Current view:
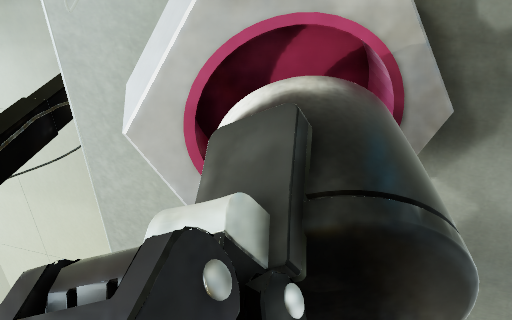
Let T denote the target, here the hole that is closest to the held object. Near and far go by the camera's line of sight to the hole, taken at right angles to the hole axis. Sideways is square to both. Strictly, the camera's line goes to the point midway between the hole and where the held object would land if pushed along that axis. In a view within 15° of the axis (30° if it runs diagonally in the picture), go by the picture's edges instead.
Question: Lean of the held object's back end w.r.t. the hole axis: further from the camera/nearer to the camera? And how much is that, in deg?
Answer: 7° further
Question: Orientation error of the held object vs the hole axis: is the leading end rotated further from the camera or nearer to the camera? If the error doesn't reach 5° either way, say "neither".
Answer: nearer
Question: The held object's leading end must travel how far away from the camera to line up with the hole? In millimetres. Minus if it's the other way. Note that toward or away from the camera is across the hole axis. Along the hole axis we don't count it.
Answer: -3
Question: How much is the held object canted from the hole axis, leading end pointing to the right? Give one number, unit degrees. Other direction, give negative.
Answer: +9
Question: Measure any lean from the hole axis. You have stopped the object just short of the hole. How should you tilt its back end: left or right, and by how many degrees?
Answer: Right, 9°
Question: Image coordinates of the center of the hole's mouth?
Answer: (296, 122)
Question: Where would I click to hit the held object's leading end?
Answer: (303, 149)
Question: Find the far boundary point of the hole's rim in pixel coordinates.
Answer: (327, 192)
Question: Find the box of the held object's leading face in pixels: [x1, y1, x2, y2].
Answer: [212, 73, 395, 209]
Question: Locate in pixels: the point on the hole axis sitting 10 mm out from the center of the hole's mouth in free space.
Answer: (304, 141)
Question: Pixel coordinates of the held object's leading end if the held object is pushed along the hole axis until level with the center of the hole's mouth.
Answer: (296, 133)
